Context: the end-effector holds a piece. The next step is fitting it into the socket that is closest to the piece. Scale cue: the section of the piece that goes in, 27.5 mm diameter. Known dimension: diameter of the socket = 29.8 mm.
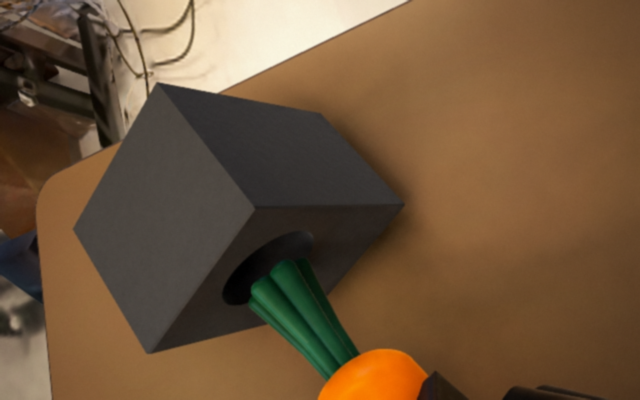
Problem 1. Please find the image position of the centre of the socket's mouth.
[269, 269]
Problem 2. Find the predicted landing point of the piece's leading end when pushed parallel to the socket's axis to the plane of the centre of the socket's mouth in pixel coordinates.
[270, 271]
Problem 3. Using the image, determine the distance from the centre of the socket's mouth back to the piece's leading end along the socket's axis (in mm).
2 mm
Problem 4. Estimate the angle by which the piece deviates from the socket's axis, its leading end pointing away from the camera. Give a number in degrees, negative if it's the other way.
1
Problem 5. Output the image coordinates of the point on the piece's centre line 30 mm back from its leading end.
[341, 364]
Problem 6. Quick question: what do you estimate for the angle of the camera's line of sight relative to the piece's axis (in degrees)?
68 degrees
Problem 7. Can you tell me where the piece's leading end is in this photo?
[274, 278]
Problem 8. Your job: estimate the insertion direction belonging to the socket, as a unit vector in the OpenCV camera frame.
[-0.59, -0.69, 0.42]
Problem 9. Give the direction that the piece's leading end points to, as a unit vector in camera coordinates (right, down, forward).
[-0.60, -0.68, 0.43]
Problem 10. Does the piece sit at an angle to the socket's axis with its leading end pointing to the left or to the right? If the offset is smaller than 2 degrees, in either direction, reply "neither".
neither
